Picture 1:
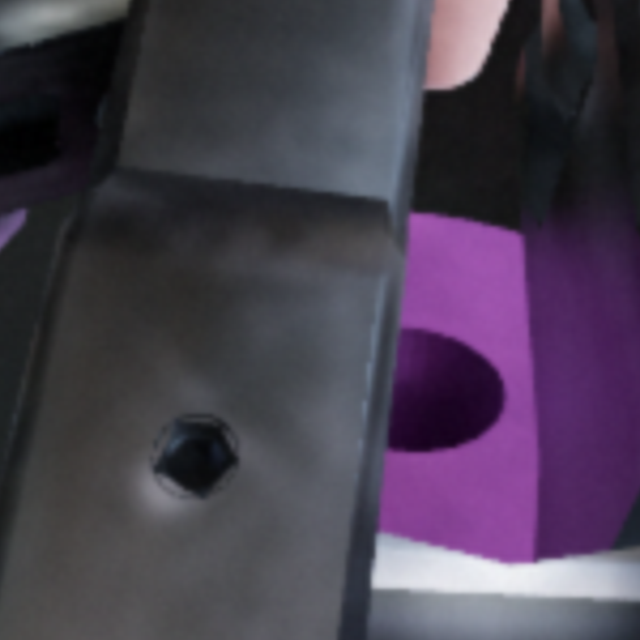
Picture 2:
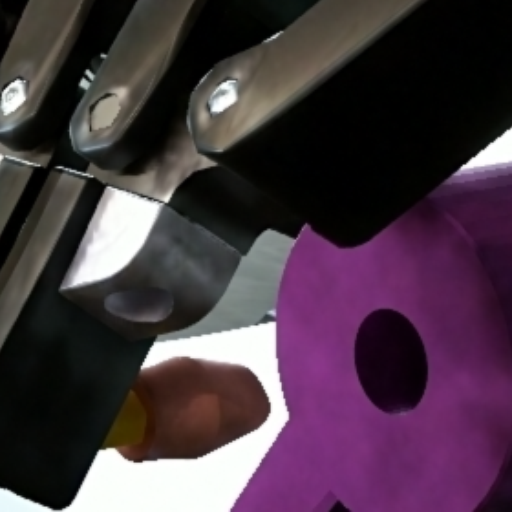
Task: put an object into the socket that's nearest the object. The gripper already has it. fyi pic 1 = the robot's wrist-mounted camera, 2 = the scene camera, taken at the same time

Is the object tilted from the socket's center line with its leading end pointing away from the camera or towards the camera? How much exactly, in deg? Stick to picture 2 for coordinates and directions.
0°

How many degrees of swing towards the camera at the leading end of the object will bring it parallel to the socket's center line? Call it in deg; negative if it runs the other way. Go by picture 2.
0

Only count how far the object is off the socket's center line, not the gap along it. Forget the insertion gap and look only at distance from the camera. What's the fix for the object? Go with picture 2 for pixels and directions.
Move it away from the camera.

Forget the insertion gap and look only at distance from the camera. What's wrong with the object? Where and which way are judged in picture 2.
Too close to the camera.
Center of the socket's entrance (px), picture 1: (405, 386)
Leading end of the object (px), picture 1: (418, 74)
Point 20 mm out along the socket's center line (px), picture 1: (433, 142)
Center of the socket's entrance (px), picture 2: (390, 361)
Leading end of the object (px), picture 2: (259, 394)
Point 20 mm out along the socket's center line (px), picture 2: (280, 384)
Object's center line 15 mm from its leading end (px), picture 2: (172, 410)
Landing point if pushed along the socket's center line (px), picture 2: (398, 365)
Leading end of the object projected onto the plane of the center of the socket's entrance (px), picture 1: (383, 383)
